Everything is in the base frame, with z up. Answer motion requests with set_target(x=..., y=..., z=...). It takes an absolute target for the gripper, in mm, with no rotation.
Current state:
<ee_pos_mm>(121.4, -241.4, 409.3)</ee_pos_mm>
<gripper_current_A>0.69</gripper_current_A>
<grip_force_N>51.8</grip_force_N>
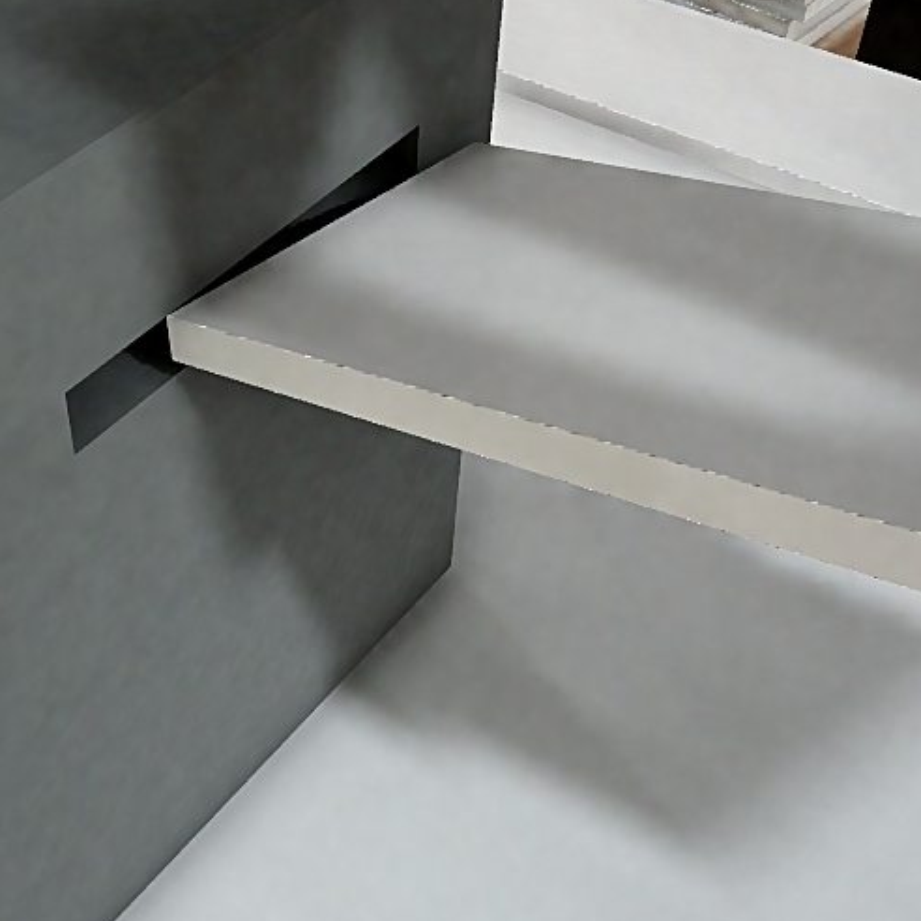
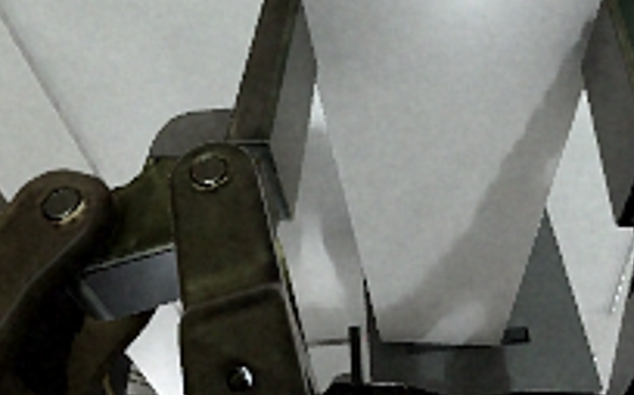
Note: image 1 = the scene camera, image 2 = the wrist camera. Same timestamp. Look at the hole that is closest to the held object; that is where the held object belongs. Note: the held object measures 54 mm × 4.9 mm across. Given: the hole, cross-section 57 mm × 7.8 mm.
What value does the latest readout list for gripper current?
0.69 A
